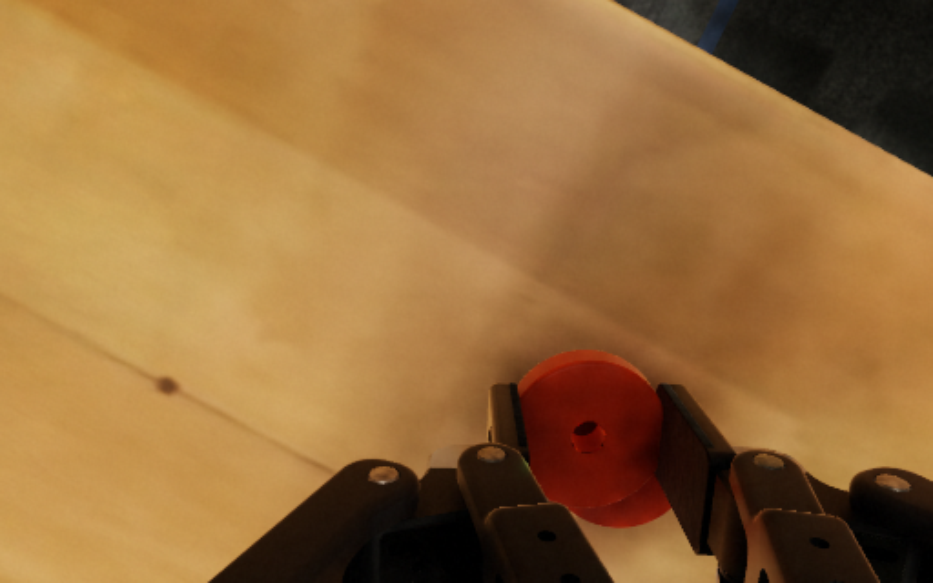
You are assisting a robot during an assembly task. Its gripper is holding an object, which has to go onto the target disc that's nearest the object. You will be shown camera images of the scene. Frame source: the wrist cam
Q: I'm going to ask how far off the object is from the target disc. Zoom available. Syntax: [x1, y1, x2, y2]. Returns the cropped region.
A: [370, 153, 800, 583]
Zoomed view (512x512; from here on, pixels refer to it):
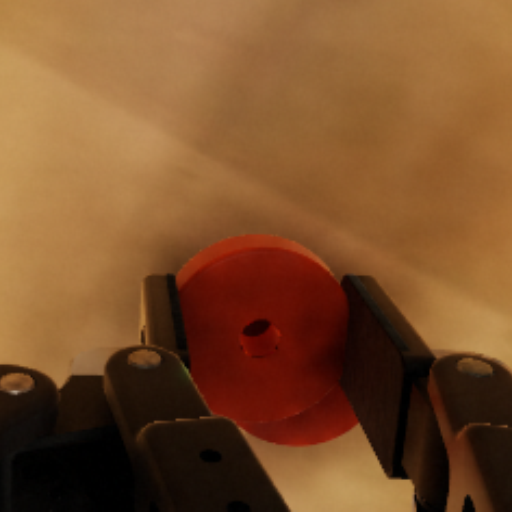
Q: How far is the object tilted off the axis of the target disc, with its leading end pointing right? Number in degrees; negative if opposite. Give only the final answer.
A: -5
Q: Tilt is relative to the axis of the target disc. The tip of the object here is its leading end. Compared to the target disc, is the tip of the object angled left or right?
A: Left.
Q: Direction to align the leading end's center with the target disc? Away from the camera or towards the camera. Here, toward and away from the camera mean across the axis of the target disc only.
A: away
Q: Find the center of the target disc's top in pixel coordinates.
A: (296, 369)
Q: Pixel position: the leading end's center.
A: (252, 318)
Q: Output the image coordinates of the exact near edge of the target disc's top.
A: (279, 287)
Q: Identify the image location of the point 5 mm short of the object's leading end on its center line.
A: (256, 329)
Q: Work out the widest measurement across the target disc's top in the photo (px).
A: 177 px
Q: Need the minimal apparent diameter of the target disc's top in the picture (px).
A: 160 px
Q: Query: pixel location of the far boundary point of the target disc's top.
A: (311, 448)
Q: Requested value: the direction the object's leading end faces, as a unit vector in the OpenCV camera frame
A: [0.00, -0.24, 0.97]
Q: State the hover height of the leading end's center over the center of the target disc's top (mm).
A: 5.4 mm
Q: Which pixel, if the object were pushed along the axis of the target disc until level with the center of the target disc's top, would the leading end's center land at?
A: (250, 308)
